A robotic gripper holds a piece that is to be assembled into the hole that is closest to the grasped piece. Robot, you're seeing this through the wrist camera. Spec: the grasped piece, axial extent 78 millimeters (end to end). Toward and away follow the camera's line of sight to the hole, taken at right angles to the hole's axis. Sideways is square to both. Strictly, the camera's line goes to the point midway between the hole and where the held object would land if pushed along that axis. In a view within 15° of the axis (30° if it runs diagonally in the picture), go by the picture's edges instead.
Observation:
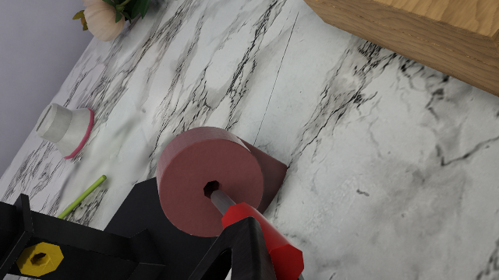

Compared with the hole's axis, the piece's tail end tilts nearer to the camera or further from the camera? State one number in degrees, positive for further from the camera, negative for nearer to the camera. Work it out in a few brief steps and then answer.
If it were straight, the piece would be seen about 26° from end-on
It's seen about 24° from end-on
Its tail end leans 26 - 24 = 2° nearer to the camera, so its leading end points further from the camera
Answer: -2

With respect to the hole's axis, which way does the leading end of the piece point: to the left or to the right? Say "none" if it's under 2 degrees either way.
left

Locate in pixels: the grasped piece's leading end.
[215, 193]

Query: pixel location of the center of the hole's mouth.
[213, 189]

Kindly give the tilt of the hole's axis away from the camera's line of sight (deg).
25

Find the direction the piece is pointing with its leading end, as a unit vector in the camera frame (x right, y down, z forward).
[-0.36, -0.19, 0.92]

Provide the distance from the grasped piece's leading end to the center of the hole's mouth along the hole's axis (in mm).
6.0

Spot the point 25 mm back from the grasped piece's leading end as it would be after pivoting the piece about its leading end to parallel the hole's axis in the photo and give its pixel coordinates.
[225, 216]

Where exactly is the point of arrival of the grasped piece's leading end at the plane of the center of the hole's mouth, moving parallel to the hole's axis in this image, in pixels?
[212, 189]
